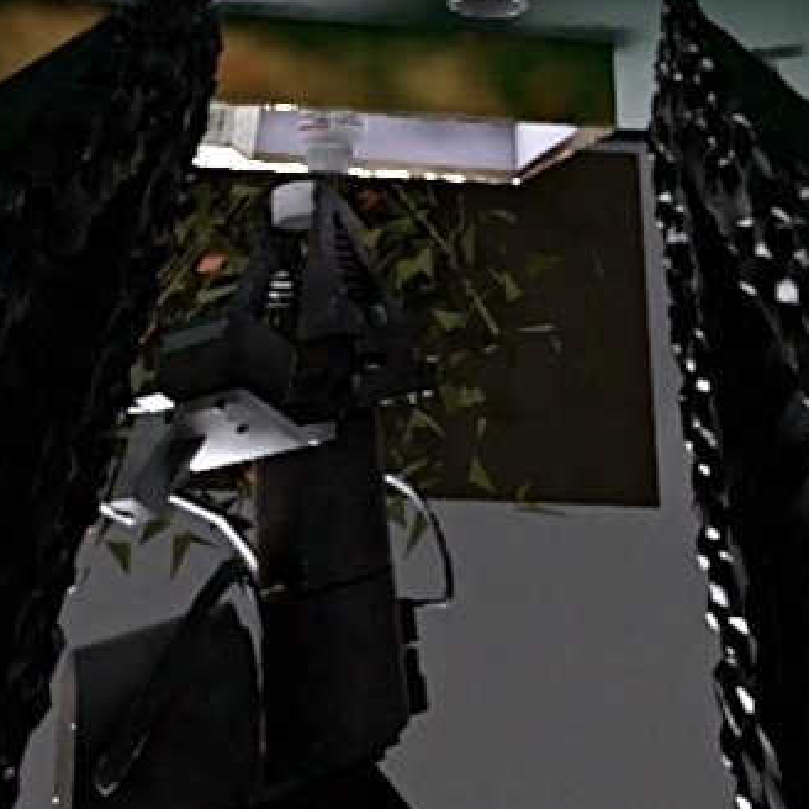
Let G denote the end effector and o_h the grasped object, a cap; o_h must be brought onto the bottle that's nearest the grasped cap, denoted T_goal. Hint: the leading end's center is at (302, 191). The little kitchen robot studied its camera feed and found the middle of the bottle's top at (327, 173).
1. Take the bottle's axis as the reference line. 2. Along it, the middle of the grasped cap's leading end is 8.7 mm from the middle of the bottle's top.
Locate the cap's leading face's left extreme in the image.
(273, 193)
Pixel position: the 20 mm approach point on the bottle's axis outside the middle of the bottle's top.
(323, 214)
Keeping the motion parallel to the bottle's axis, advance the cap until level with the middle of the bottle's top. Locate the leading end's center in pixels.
(304, 173)
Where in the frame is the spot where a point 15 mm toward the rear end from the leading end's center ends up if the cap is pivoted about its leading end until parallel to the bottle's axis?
(298, 222)
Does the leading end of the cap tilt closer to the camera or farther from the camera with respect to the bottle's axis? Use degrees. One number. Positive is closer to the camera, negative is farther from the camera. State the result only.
-13
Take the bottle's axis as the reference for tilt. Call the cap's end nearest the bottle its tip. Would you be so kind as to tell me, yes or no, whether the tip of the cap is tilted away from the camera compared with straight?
Yes
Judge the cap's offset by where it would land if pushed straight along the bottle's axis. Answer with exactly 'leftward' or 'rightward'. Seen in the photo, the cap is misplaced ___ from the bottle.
leftward
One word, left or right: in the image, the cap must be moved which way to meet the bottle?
right
